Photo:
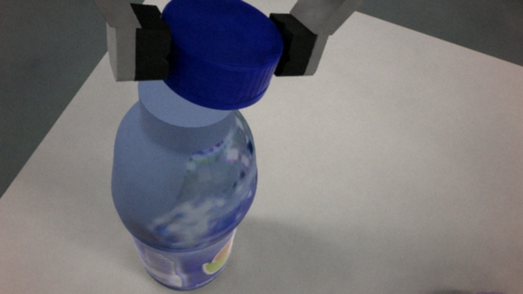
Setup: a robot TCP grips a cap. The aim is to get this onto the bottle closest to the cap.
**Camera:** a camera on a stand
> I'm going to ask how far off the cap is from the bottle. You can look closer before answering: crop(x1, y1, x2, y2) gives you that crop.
crop(70, 0, 350, 280)
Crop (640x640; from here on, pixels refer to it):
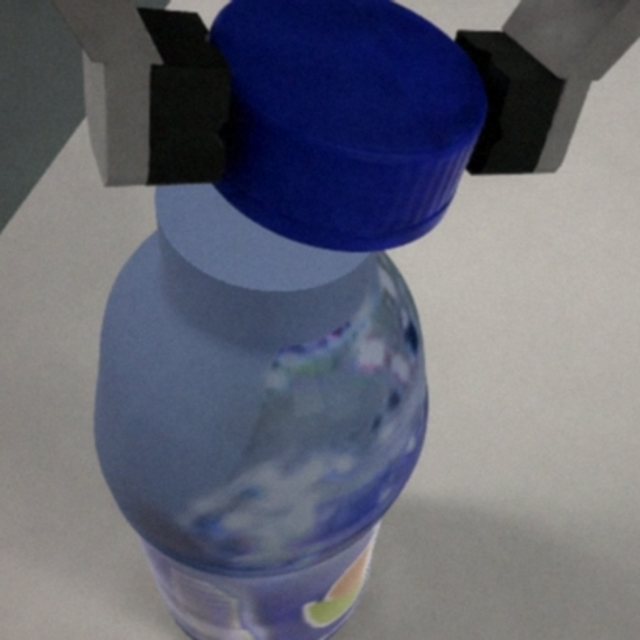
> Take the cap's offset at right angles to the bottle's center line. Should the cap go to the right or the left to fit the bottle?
It should go to the left.
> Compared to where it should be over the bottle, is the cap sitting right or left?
right
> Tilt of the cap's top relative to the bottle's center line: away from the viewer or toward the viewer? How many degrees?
away, 6 degrees
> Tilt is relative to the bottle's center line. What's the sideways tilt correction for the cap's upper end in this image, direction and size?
Left, 7°
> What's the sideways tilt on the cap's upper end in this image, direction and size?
Right, 7°
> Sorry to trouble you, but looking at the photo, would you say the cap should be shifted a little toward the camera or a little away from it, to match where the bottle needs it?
toward
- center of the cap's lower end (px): (328, 156)
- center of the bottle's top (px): (271, 202)
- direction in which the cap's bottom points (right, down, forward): [-0.30, 0.59, 0.74]
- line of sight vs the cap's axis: 51 degrees
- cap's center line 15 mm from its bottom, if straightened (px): (336, 81)
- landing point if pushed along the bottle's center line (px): (326, 179)
